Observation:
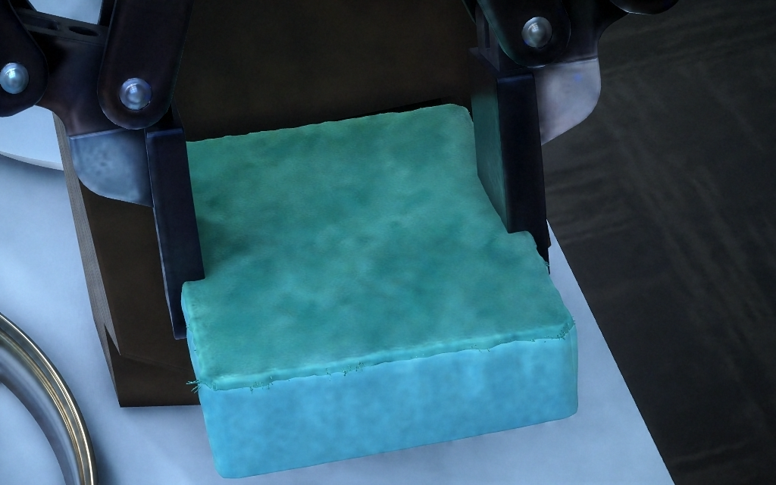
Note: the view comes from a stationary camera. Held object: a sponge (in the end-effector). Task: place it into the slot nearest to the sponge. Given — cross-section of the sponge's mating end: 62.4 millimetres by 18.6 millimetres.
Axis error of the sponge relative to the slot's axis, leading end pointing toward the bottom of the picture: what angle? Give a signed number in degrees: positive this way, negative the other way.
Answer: -21
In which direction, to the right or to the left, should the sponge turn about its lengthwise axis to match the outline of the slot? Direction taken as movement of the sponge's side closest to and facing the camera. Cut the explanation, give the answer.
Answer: Left
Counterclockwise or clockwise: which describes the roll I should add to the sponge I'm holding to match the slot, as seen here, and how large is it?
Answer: Counterclockwise, 3°.
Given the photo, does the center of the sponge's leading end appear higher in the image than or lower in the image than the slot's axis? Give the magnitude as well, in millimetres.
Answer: 4 mm higher
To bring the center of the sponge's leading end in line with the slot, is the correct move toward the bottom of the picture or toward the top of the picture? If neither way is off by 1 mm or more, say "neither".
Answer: Down
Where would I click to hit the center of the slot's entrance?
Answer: [314, 174]
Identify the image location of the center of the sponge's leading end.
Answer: [311, 158]
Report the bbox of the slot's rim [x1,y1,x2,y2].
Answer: [148, 99, 474, 257]
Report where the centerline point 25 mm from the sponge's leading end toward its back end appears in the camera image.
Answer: [334, 223]
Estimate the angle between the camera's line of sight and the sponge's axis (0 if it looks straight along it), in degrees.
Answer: 30
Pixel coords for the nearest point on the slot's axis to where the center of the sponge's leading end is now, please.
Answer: [319, 177]
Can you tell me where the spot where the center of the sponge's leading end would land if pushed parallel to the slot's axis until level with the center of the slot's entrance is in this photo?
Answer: [306, 155]
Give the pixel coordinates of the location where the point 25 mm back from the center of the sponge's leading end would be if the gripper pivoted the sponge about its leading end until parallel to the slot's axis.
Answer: [339, 176]
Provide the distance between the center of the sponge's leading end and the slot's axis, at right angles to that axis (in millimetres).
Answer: 4
